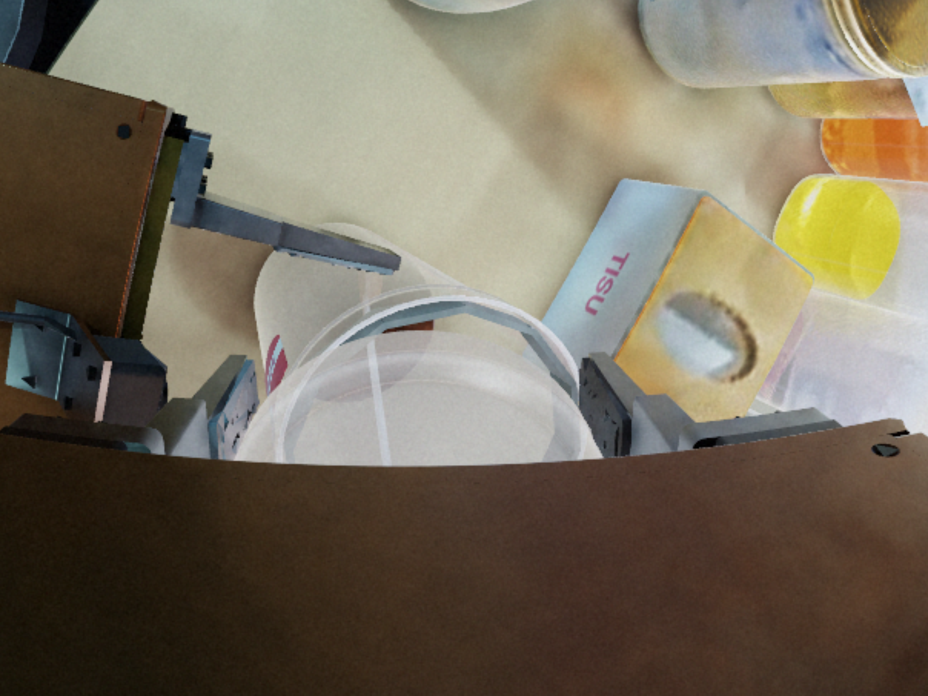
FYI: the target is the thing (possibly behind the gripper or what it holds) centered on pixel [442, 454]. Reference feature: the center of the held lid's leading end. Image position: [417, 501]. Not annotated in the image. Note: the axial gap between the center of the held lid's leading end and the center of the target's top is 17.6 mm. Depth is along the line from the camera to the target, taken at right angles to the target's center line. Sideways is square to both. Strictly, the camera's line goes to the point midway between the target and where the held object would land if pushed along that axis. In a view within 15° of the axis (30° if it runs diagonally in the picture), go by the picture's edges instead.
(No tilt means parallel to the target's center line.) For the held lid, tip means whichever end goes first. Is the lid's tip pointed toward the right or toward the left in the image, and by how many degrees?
Toward the right, 13°
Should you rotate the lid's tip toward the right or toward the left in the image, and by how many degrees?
Toward the left, 13°
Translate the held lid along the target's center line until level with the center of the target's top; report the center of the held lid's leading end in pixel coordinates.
[401, 473]
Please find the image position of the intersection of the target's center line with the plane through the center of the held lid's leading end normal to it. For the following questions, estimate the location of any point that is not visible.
[462, 481]
